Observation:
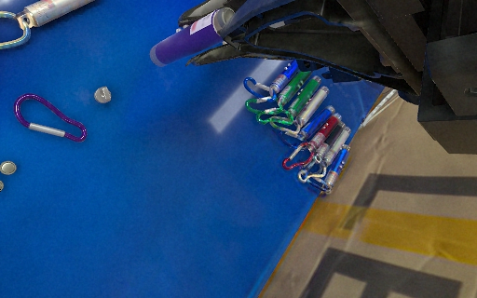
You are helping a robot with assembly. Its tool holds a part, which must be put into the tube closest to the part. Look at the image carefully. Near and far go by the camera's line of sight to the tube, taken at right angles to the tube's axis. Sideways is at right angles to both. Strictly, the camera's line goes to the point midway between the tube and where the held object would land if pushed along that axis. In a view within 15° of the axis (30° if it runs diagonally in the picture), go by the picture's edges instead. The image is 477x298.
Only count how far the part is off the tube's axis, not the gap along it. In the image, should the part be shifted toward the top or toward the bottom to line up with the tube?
Toward the bottom
